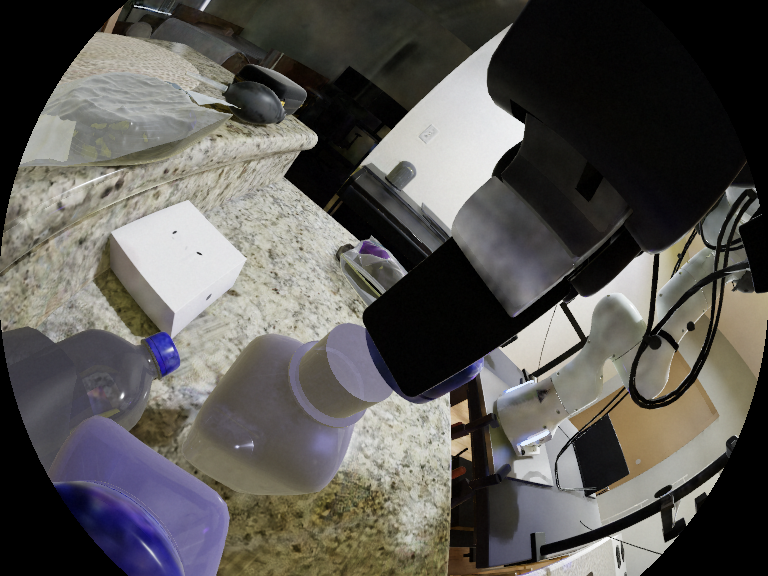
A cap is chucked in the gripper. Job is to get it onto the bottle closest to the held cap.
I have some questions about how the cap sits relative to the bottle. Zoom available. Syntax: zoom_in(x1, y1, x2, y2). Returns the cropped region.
zoom_in(300, 270, 470, 440)
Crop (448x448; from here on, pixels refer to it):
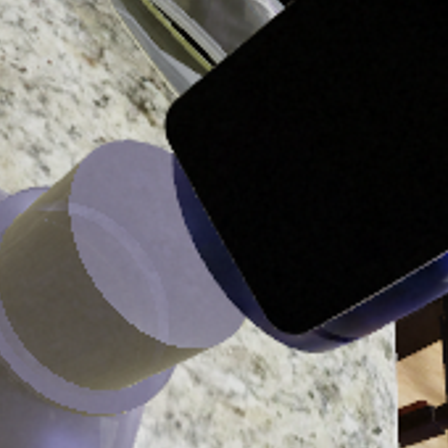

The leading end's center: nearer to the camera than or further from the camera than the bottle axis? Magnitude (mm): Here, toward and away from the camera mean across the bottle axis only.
Further, 5.4 mm

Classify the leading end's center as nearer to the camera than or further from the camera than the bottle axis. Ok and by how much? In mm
Further, 5.4 mm

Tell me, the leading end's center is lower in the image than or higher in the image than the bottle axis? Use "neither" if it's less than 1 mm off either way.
Lower

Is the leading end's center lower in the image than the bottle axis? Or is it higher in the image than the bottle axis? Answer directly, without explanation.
Lower

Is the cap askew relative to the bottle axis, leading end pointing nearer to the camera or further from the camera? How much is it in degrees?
Nearer, 4°

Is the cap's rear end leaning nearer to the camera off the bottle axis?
No

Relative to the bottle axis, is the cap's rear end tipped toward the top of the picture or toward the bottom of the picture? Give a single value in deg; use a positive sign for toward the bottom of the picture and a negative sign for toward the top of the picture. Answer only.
2

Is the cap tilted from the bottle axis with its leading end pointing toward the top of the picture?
Yes

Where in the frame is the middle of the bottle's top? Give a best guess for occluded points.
(168, 239)

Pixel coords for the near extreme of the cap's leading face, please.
(209, 274)

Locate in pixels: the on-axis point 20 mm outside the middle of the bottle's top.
(299, 146)

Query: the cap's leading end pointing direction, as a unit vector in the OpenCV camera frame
[-0.72, 0.57, 0.40]

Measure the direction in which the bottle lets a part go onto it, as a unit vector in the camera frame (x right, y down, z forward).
[-0.66, 0.59, 0.46]

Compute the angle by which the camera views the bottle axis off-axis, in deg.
49°

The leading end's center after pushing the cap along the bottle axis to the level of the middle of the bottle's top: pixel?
(219, 259)
